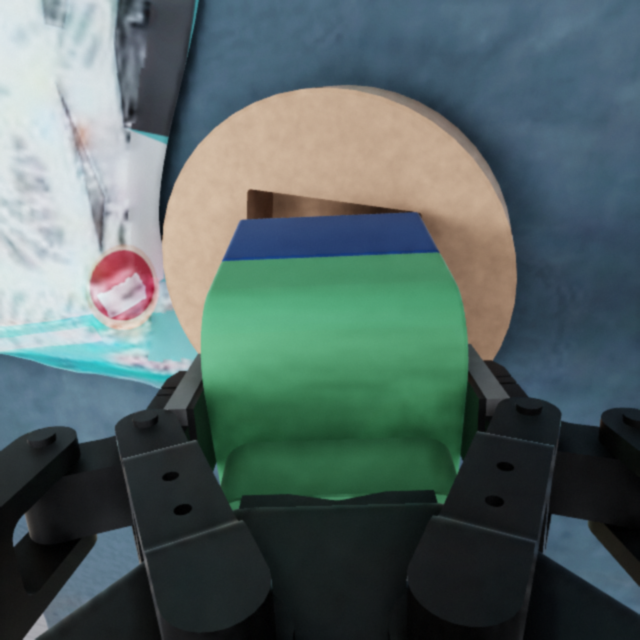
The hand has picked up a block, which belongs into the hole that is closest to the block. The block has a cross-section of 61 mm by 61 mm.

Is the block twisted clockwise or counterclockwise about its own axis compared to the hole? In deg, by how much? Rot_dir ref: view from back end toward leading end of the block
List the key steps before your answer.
Across its leading end, its midline runs from (248, 299) to (415, 293)
Matched to the hole, that would run from (247, 291) to (415, 301)
So it's rolled about 6° counterclockwise
=> Counterclockwise, 6°
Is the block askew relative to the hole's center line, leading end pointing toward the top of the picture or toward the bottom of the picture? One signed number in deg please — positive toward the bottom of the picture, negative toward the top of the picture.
-3
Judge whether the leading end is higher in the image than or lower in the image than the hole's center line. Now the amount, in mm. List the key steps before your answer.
Leading end at (331, 296), hole at (324, 284)
Gap along the axis ≈ 9.8 mm
Pushed straight in, it lands at (338, 287)
Its miss has a component of 1.6 px toward the bottom of the picture
Scale that way ≈ 2.46 px/mm
Offset = 1.6 / 2.46 = 0.7 mm
=> Lower, 0.7 mm
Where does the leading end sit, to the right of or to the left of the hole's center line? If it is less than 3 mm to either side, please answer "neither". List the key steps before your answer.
Leading end at (331, 296), hole at (324, 284)
Gap along the axis ≈ 9.8 mm
Pushed straight in, it lands at (338, 287)
Its miss has a component of 13.3 px right
Scale that way ≈ 2.56 px/mm
Offset = 13.3 / 2.56 = 5.2 mm
=> Right
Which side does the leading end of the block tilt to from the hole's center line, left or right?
Left
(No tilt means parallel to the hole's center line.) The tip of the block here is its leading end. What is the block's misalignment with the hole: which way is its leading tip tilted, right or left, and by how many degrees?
Left, 15 degrees
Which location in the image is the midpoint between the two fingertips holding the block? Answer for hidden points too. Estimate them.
(334, 383)
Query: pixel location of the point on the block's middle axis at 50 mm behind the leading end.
(334, 371)
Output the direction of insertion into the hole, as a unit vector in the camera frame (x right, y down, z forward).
[0.26, -0.40, 0.88]
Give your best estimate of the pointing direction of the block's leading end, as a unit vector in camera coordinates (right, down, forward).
[0.00, -0.46, 0.89]
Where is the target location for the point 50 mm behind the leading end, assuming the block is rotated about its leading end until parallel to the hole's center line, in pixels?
(288, 360)
